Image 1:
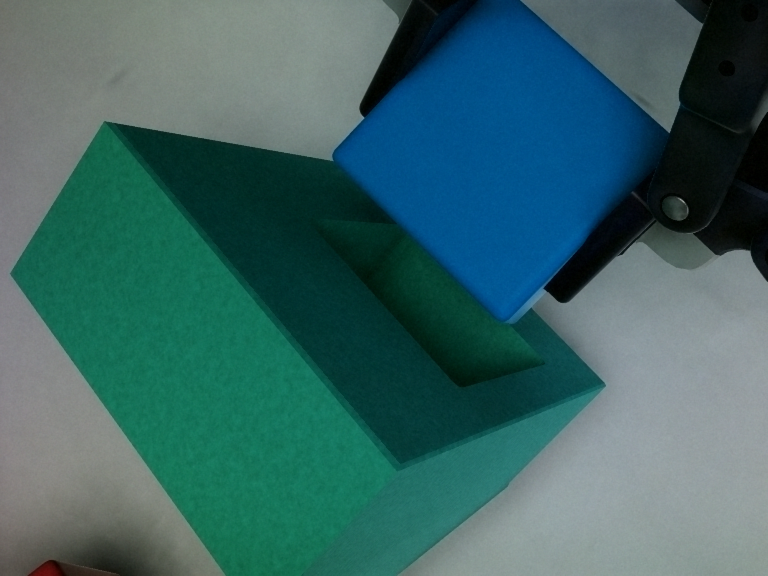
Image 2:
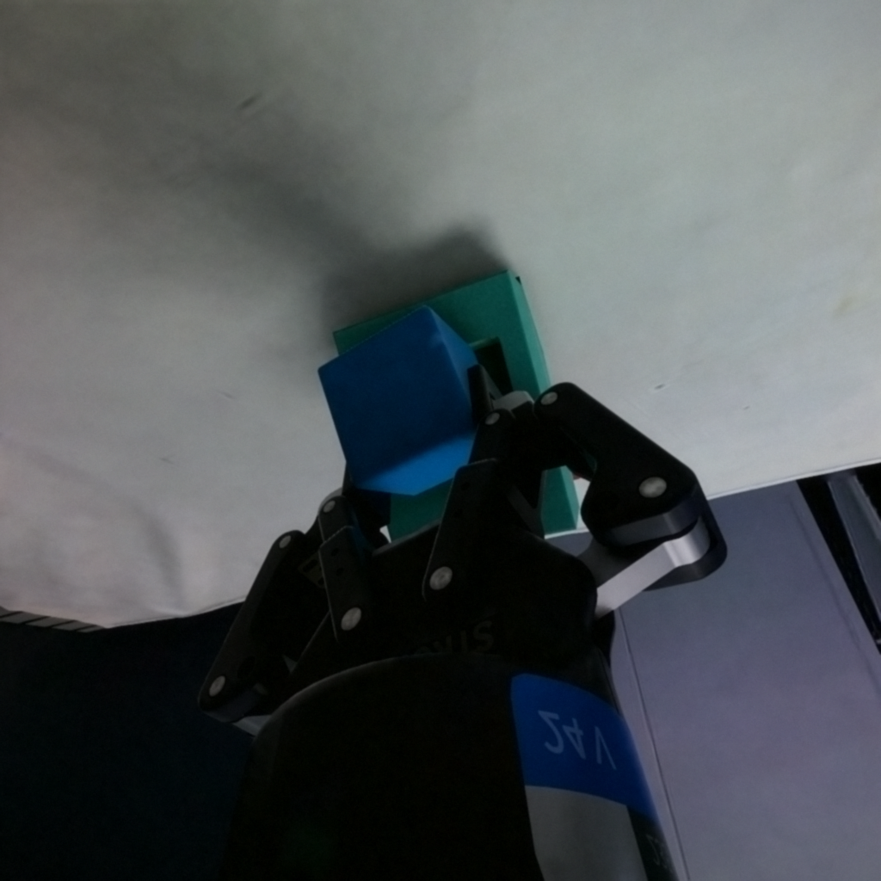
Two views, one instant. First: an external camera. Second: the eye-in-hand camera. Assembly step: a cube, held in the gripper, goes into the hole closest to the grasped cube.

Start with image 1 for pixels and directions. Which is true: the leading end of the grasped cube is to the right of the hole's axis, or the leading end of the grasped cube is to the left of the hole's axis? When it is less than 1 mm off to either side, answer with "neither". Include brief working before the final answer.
Leading end at (428, 249), hole at (433, 295)
Gap along the axis ≈ 8.3 mm
Pushed straight in, it lands at (406, 276)
Its miss has a component of 33.3 px to the left
Scale that way ≈ 4.32 px/mm
Offset = 33.3 / 4.32 = 7.7 mm
=> Left

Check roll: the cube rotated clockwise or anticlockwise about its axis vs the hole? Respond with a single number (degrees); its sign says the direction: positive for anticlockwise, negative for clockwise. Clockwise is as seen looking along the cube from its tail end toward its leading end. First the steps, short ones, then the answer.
Across its leading end, its midline runs from (352, 175) to (507, 326)
Matched to the hole, that would run from (357, 180) to (504, 324)
So it's rolled about 11° anticlockwise
=> 11

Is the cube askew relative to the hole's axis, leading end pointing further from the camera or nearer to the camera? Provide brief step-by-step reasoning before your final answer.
If it were straight, the cube would be seen about 72° from end-on
It's seen about 89° from end-on
Its tail end leans 89 - 72 = 17° further from the camera, so its leading end points nearer to the camera
=> Nearer

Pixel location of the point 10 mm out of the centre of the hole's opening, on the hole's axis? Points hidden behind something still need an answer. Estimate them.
(460, 264)

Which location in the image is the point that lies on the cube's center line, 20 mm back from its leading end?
(489, 185)

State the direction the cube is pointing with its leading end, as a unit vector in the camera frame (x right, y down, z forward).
[-0.69, 0.72, 0.09]

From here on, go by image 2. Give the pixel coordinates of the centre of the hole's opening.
(459, 406)

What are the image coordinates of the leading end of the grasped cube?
(442, 421)

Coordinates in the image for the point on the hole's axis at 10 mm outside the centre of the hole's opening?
(453, 408)

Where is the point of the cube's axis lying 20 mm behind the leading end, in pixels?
(424, 412)

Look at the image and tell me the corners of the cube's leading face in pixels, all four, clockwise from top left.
(379, 397), (472, 346), (515, 449), (413, 496)

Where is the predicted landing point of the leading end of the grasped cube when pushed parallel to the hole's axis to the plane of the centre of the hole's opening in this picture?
(448, 420)

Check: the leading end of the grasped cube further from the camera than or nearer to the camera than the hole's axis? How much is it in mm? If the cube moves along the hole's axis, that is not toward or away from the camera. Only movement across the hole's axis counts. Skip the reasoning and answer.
6.5 mm further
